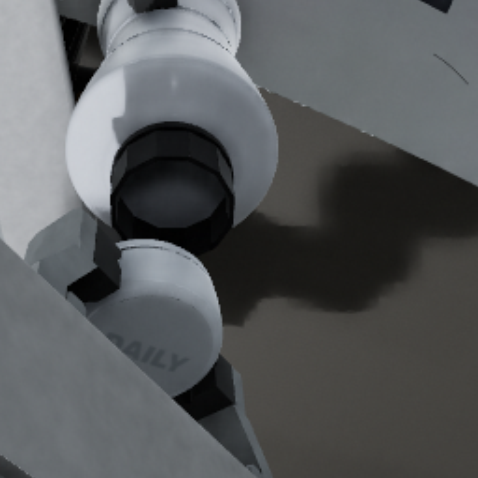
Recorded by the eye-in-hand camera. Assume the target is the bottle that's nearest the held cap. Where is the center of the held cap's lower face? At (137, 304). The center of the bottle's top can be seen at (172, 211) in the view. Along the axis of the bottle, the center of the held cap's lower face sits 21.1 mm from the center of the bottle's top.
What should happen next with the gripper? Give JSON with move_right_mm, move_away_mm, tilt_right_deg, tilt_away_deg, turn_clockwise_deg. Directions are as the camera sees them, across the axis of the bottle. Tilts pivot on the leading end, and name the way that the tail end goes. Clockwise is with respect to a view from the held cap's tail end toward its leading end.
{"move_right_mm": 8.6, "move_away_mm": -15.4, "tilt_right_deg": -8, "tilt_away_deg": 4, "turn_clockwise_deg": 0}

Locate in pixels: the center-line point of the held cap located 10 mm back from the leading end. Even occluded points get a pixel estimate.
(142, 328)

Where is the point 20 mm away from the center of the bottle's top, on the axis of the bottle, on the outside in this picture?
(172, 254)

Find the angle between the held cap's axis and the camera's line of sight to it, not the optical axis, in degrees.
36.7

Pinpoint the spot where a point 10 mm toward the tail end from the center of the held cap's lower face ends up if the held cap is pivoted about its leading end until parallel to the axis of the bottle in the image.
(136, 330)

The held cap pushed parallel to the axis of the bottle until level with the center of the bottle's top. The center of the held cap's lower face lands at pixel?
(140, 256)
